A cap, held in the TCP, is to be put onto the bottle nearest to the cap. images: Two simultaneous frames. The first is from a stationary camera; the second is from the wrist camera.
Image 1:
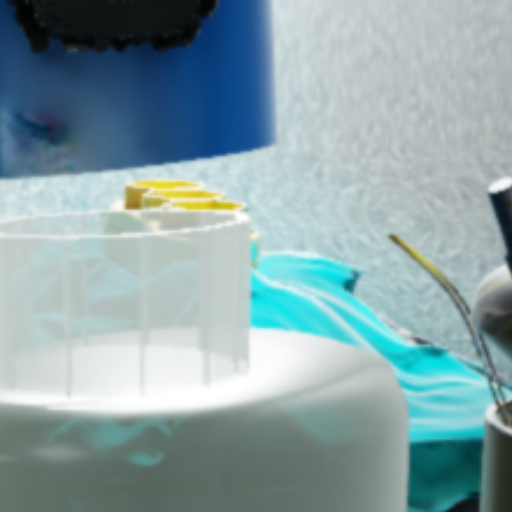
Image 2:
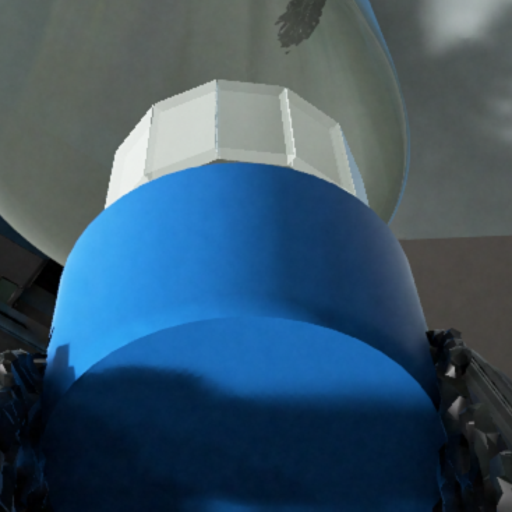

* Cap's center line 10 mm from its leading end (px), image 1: (101, 70)

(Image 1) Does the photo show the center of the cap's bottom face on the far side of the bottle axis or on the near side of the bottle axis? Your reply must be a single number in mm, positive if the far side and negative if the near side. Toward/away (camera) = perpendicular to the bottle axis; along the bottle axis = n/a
0.2

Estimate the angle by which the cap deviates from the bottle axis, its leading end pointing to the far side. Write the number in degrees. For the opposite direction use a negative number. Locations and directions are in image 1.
1
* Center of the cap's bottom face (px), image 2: (236, 314)
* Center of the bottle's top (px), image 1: (109, 221)
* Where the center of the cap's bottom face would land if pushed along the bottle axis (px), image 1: (108, 221)

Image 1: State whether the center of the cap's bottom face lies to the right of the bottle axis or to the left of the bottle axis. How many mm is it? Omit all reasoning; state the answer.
0.1 mm left
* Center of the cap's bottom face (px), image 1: (107, 159)
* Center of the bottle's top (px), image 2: (237, 274)
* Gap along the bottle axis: 7.3 mm
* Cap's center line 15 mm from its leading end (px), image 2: (241, 419)
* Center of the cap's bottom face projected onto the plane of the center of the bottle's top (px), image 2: (235, 274)
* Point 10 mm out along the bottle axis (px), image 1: (108, 135)
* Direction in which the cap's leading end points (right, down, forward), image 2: [-0.01, -0.49, 0.87]
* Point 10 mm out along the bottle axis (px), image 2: (239, 329)

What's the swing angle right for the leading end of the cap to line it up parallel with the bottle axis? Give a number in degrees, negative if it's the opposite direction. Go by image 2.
1

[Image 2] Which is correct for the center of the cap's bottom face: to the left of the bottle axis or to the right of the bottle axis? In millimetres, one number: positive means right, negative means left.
-0.2

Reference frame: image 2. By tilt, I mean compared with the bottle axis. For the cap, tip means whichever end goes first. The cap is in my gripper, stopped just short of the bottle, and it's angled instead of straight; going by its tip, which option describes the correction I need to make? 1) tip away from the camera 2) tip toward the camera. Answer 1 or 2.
1

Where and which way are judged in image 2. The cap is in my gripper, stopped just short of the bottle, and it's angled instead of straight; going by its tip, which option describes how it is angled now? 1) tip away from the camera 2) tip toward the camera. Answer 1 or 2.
2
